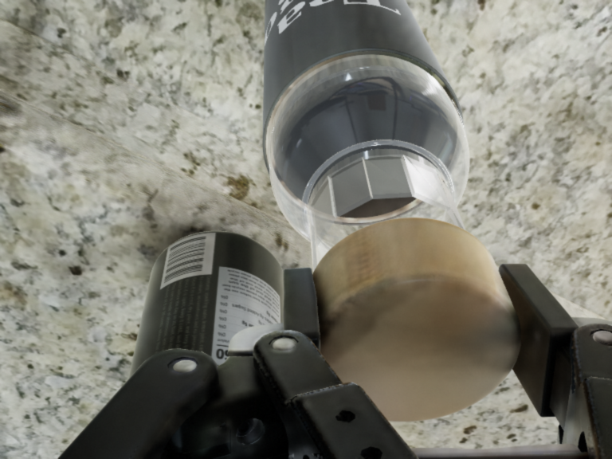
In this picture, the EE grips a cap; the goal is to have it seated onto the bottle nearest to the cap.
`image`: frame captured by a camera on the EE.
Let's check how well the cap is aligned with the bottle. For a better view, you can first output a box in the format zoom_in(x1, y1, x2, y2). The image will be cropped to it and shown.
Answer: zoom_in(250, 109, 600, 459)
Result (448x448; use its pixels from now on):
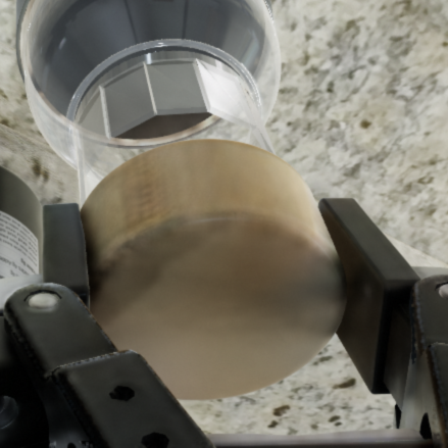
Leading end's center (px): [194, 236]
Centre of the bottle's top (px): [178, 190]
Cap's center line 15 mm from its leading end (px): [206, 288]
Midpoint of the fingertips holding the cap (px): [192, 237]
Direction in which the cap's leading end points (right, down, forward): [-0.03, -0.59, 0.81]
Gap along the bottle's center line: 12.7 mm
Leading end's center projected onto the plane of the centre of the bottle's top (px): [184, 196]
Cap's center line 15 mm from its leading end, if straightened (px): [207, 289]

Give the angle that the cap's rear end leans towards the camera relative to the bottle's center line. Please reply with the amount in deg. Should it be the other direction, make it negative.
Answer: 1

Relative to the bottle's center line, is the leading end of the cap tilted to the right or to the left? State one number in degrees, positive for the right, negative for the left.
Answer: 1

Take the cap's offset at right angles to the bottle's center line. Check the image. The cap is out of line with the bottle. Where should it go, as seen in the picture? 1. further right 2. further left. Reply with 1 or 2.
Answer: 2

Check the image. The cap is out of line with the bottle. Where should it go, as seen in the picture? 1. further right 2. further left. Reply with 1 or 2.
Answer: 2

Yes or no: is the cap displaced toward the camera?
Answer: No

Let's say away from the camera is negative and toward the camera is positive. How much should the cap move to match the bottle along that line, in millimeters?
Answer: +2.1 mm
